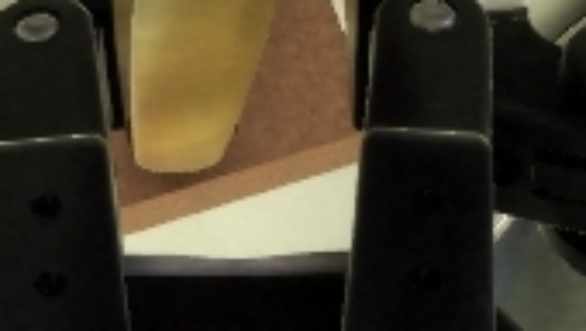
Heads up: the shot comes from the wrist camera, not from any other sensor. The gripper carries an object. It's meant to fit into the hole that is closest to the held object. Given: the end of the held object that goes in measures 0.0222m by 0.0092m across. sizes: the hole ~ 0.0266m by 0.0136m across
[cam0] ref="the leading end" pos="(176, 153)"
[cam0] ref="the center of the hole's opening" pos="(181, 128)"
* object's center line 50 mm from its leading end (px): (187, 94)
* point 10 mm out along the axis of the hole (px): (182, 116)
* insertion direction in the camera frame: [-0.02, 0.36, 0.93]
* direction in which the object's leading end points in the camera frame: [-0.03, 0.34, 0.94]
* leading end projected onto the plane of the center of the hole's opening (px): (176, 156)
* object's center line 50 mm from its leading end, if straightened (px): (185, 90)

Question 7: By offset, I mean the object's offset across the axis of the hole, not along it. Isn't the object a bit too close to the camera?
Yes

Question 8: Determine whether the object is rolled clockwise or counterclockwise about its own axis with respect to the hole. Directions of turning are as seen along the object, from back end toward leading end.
clockwise

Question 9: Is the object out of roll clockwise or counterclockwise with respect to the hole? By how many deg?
clockwise, 15°

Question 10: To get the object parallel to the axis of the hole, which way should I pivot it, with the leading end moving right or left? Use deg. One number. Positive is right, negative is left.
1
